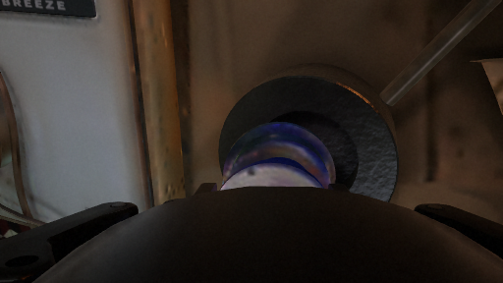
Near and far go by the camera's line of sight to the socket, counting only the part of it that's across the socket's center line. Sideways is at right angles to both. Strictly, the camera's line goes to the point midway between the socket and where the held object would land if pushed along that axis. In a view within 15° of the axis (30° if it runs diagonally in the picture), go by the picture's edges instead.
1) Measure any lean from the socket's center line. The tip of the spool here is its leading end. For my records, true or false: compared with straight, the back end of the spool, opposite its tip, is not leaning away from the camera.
True
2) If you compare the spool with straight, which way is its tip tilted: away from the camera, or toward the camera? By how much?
Away from the camera, 10.8 degrees
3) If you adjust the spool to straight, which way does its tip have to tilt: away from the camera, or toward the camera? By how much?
Toward the camera, 10.8 degrees
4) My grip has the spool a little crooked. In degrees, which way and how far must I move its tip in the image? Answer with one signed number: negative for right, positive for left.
-9.9°
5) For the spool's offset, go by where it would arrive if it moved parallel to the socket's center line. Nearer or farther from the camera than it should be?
farther
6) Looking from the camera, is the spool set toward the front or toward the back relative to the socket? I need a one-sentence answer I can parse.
It is set toward the back.
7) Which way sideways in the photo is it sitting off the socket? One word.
left
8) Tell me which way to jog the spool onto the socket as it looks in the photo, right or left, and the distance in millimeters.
Right, 8 millimeters
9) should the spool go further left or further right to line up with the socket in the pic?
further right
